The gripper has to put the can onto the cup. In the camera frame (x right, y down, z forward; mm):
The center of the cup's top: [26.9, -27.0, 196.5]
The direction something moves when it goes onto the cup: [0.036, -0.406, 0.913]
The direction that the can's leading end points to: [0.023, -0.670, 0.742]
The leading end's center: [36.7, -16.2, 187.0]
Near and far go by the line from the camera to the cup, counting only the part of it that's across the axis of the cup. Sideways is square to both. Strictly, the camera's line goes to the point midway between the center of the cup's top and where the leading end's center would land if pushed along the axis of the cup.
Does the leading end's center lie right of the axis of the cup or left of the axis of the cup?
right

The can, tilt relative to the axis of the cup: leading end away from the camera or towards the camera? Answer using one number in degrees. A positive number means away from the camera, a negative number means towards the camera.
-16.9

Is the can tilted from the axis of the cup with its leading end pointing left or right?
right

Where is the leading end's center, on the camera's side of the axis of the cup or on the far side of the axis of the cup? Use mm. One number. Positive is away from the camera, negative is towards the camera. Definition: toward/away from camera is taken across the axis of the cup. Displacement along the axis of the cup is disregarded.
9.7
